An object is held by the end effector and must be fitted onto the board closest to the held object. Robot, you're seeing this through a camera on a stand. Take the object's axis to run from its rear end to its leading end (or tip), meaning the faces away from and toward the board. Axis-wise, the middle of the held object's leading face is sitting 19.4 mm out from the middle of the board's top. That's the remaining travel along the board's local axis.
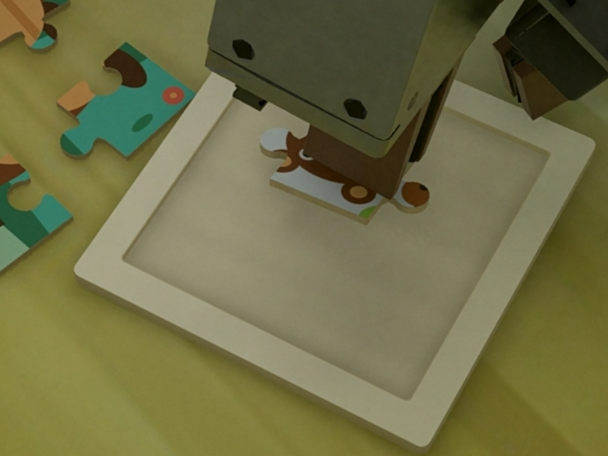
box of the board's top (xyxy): [120, 37, 551, 406]
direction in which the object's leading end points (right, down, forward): [-0.03, 0.72, 0.69]
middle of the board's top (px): [338, 209]
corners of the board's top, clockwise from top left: [277, 37], [551, 157], [408, 406], [120, 264]

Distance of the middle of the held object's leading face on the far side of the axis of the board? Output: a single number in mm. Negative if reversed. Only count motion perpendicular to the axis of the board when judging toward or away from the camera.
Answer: -0.4

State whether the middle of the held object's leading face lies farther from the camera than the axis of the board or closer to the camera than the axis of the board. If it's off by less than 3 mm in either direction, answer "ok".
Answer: ok

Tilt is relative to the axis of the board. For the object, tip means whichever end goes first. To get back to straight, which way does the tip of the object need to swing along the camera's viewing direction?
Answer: Away from the camera
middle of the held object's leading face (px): [342, 173]
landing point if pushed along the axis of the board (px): [341, 211]

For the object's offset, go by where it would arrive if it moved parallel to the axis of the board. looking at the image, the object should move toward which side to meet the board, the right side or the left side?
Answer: the left side

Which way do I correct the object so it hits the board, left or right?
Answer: left
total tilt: 15°
